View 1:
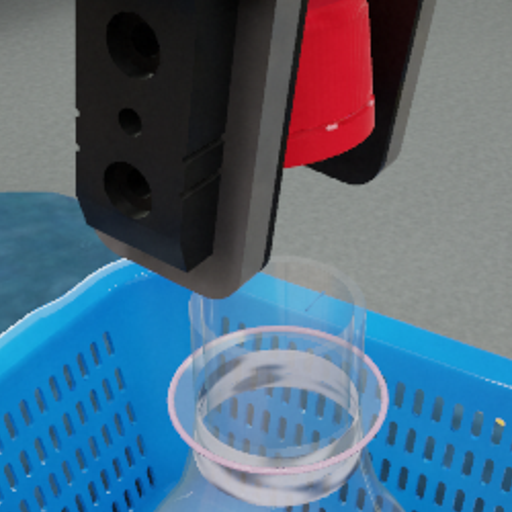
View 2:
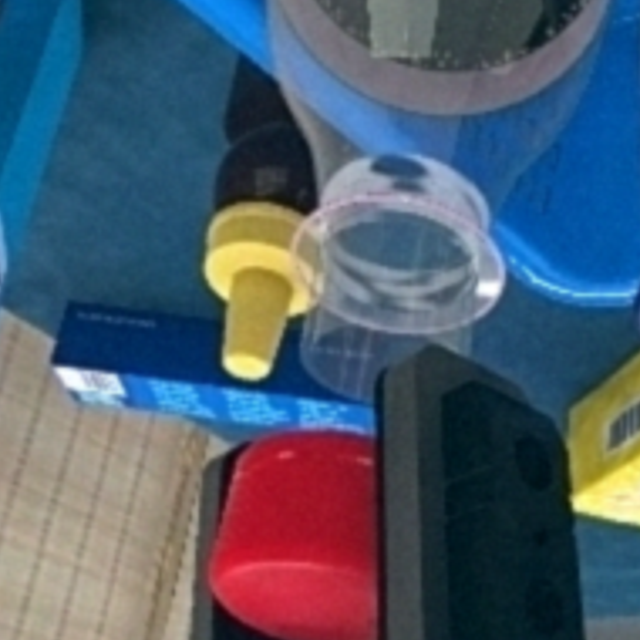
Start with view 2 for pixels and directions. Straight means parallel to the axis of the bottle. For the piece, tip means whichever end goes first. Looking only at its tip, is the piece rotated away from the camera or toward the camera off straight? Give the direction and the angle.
Away from the camera, 8°

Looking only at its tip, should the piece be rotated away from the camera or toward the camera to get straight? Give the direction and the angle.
Toward the camera, 8°

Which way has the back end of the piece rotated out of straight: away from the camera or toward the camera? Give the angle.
Toward the camera, 8°

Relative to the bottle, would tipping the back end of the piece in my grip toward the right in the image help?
Yes

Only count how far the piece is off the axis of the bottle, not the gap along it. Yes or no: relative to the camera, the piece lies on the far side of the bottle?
No

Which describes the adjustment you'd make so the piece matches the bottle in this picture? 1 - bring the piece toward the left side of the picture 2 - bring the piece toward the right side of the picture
2
